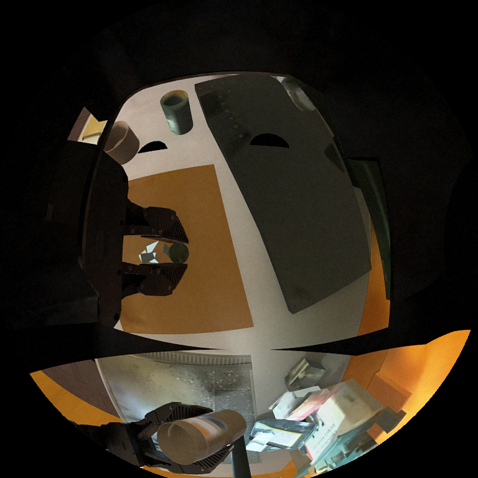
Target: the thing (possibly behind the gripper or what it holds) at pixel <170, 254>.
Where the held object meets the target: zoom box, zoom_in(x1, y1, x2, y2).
zoom_in(130, 190, 230, 290)
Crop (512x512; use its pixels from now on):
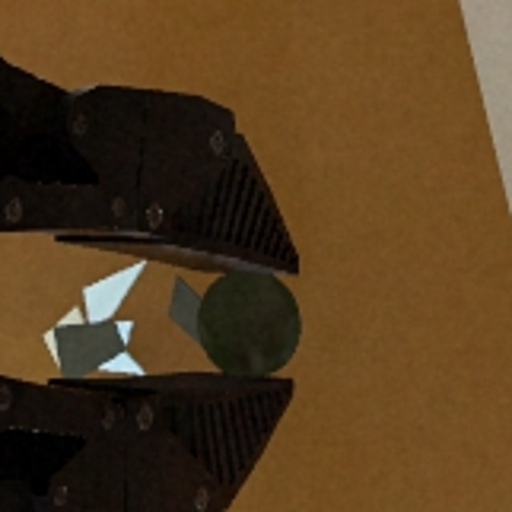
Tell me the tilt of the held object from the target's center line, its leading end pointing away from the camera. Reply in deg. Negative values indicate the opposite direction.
-15
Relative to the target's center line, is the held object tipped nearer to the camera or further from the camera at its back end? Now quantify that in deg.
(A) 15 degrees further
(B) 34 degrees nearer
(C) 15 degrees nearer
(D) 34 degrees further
A
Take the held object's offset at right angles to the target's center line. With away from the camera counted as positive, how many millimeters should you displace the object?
14.6 mm
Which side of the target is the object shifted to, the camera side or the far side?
The camera side, 14.6 mm.
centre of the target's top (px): (208, 331)
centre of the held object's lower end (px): (254, 323)
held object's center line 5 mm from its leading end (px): (245, 324)
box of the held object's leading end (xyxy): [210, 269, 301, 375]
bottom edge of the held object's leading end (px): (263, 375)
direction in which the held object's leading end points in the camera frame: [0.16, -0.01, 0.99]
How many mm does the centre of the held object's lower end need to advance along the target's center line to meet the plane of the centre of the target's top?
Unclear at this size: roughly 0 to 15 mm. A closer look would settle it.
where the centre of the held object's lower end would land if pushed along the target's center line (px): (262, 322)
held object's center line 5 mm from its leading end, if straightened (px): (249, 323)
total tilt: 15 degrees
